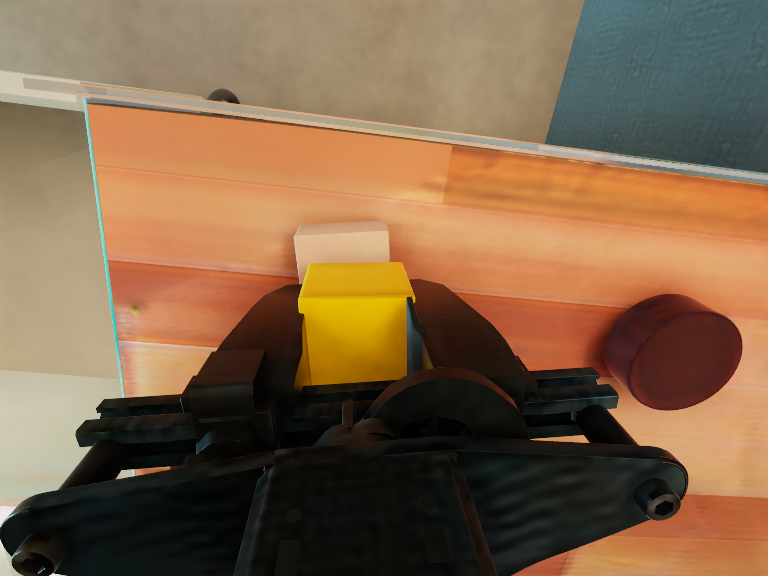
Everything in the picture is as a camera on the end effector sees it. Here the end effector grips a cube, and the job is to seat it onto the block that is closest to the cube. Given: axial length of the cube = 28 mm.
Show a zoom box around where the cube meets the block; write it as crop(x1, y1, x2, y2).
crop(230, 150, 470, 390)
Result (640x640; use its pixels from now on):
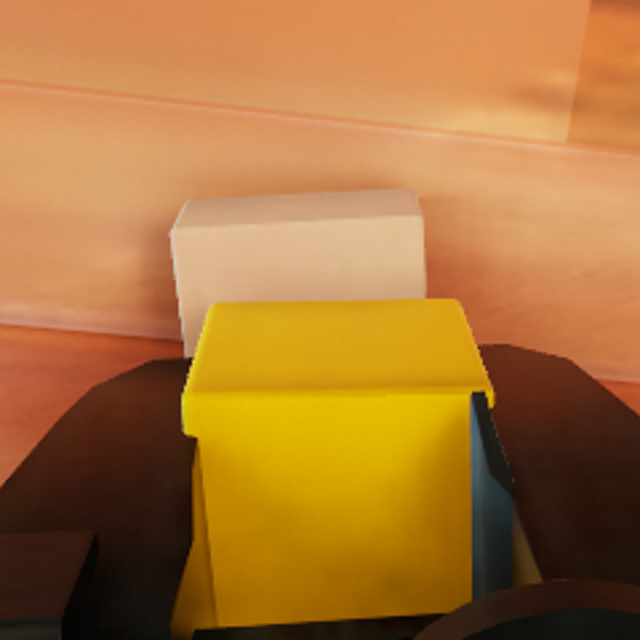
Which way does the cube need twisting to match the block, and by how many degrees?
Counterclockwise, 3°
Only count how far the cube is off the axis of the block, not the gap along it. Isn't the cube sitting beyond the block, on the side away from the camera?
Yes
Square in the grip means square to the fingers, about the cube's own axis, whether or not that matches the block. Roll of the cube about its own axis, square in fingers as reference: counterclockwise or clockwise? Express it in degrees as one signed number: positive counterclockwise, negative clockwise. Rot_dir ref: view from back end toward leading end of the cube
-2
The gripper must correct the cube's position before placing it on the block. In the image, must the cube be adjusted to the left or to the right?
To the left
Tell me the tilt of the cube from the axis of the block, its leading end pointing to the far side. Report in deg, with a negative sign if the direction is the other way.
+1
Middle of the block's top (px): (306, 341)
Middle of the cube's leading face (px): (337, 412)
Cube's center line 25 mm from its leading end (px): (341, 515)
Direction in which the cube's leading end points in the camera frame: [-0.07, -0.36, 0.93]
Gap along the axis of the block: 2 mm
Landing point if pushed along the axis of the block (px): (337, 405)
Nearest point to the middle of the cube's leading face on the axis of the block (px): (305, 347)
